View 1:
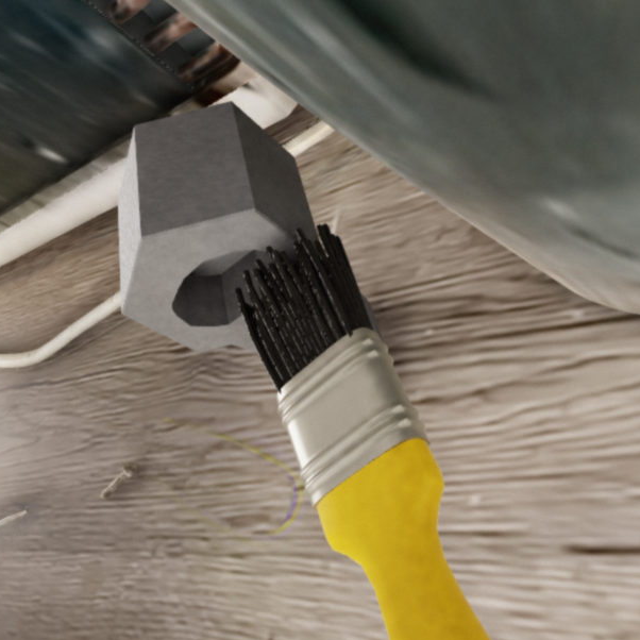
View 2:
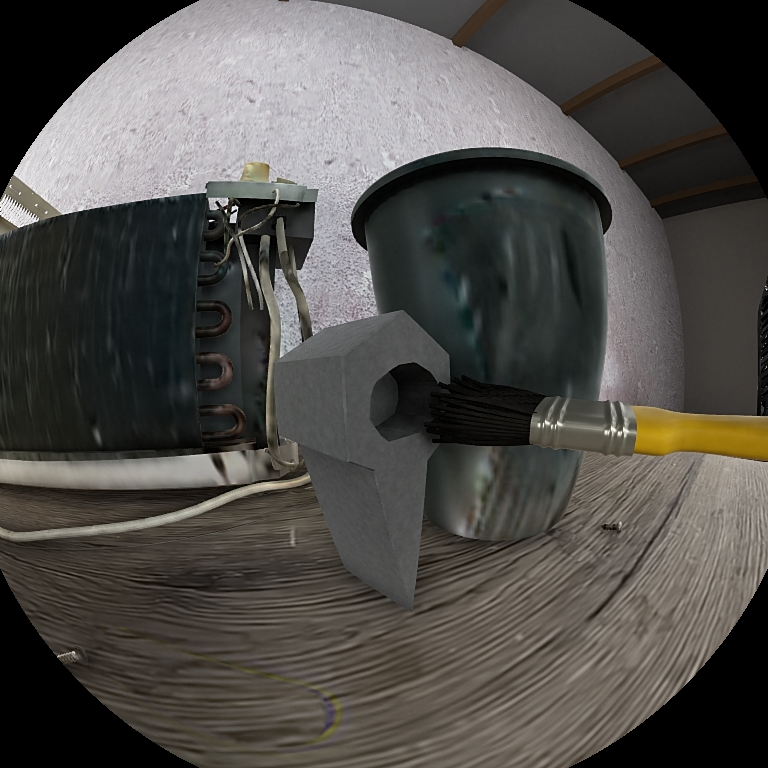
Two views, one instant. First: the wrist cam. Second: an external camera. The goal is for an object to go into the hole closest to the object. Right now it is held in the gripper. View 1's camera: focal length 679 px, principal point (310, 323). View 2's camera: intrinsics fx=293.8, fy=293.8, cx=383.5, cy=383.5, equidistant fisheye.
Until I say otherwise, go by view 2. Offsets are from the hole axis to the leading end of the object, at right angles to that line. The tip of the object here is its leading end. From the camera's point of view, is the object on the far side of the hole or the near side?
The far side
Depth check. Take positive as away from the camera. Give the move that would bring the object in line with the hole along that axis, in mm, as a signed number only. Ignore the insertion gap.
-16.3
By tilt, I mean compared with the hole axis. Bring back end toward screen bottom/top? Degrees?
Toward screen top, 2°
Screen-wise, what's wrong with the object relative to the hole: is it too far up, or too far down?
It's too far down on the screen.
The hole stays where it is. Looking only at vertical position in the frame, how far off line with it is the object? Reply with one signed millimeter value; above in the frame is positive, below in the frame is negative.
-1.5 mm
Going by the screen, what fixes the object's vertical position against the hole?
Bring it higher
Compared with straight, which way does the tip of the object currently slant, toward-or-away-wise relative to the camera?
Toward the camera
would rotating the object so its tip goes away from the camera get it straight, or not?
yes
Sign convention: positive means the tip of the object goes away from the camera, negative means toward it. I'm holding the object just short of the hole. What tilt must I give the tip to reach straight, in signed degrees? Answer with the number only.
6
